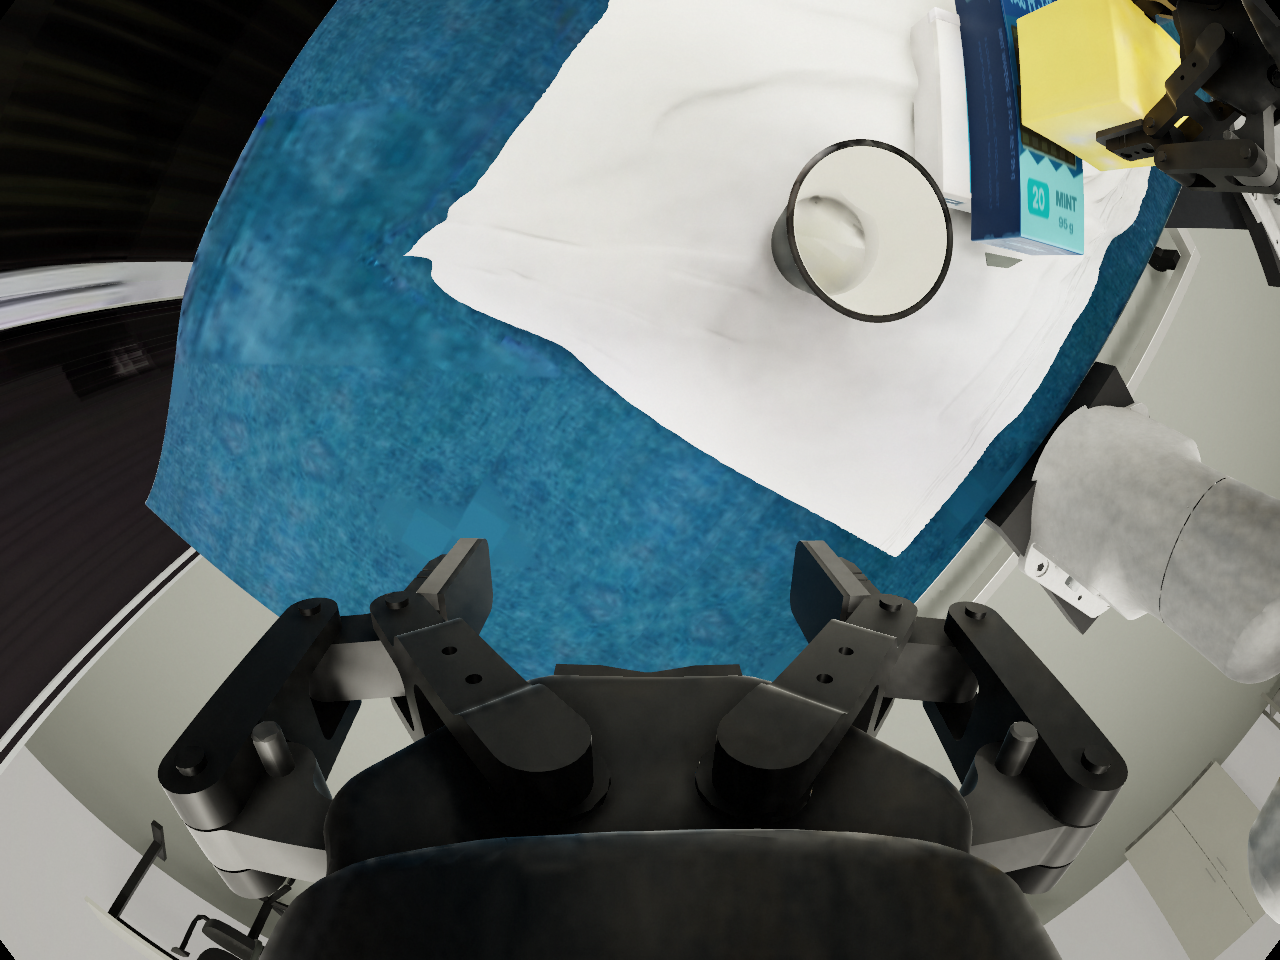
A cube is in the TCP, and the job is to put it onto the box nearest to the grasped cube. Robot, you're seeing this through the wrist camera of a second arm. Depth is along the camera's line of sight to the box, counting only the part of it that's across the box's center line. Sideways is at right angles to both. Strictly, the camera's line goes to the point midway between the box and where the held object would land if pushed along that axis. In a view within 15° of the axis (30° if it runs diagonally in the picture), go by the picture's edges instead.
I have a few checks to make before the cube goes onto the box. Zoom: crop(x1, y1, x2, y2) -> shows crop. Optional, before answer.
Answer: crop(780, 0, 1280, 500)
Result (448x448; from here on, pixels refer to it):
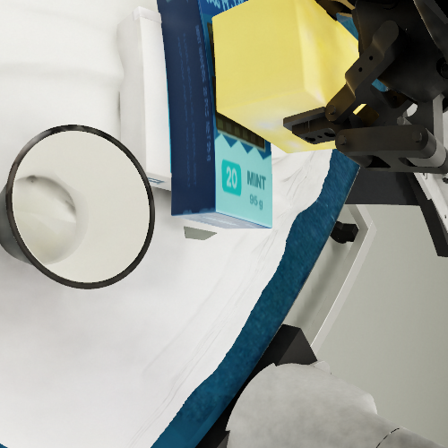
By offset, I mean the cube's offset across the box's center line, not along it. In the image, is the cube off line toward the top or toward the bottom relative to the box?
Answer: Toward the bottom
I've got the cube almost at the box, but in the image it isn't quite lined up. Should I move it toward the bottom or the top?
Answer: top
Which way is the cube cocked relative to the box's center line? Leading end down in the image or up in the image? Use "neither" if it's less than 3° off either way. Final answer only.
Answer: neither
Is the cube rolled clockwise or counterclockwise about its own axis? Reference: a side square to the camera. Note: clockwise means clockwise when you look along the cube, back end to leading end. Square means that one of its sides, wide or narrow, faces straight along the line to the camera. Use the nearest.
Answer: Clockwise
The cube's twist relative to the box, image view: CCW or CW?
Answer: CW
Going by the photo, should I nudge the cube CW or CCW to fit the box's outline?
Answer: Nudge it 5.7° CCW.
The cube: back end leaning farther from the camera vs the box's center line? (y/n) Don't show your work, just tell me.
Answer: Yes
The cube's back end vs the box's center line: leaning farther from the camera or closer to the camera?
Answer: Farther
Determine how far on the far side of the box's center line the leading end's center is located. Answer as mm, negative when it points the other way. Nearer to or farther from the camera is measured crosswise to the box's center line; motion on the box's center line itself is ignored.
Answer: 0.2
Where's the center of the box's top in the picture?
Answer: [239, 84]
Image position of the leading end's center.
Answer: [252, 85]
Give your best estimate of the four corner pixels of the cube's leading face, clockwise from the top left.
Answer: [210, 17], [283, 64], [287, 154], [215, 111]
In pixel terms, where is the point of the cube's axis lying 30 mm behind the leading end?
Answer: [286, 75]
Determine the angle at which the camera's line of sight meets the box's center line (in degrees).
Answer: 47.8°
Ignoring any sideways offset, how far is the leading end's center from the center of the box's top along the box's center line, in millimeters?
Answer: 10.7 mm
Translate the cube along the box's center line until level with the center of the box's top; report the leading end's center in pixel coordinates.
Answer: [242, 89]
